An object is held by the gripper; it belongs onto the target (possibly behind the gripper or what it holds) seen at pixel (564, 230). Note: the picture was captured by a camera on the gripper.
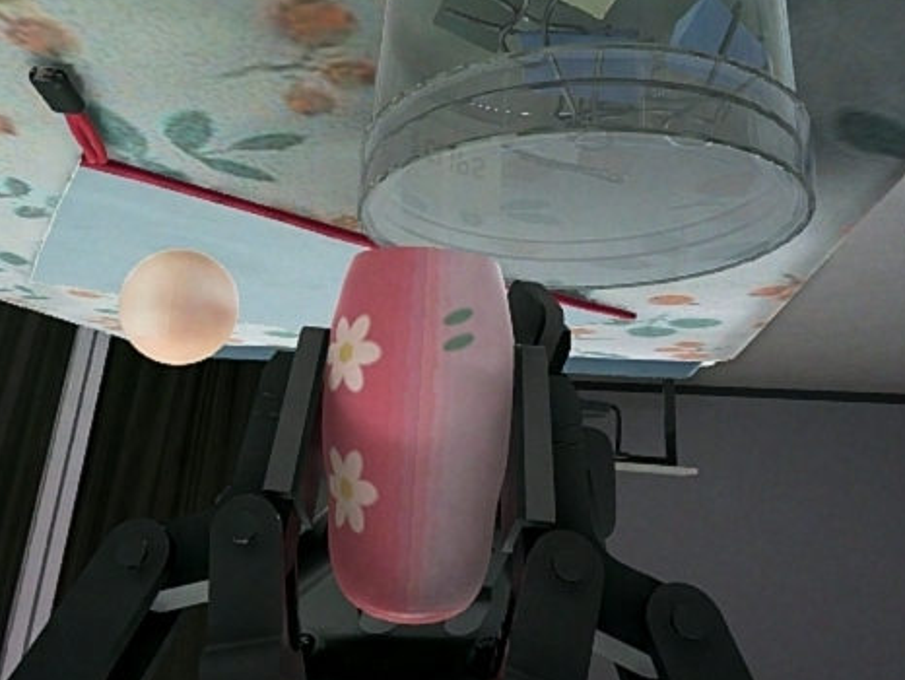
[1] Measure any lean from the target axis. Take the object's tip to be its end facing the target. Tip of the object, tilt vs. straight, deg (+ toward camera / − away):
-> 5°
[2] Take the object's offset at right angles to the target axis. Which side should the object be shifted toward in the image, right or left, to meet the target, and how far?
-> Right, 30.4 mm
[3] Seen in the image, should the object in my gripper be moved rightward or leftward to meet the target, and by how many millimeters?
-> Rightward, 30.4 mm
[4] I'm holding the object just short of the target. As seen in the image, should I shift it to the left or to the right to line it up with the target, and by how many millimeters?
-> To the right, 30.4 mm
